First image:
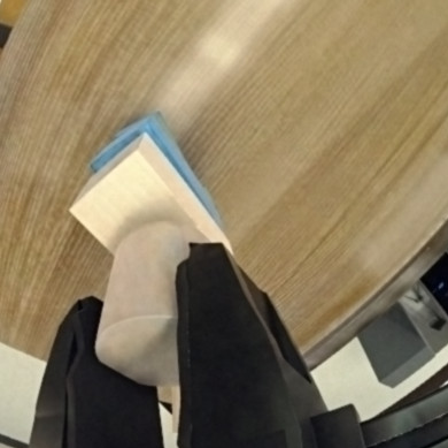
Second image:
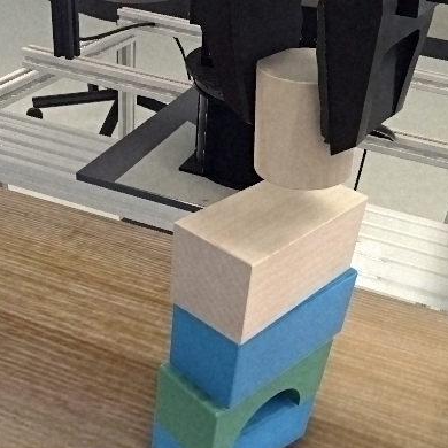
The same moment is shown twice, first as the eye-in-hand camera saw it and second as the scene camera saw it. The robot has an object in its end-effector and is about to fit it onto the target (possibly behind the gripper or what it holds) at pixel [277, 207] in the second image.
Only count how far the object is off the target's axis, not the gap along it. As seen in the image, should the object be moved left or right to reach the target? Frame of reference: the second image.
Left

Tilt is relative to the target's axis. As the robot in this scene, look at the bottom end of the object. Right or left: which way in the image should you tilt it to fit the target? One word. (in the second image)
left

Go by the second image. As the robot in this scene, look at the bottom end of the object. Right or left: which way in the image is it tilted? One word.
right

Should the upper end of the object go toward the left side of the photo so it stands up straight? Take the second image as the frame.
No
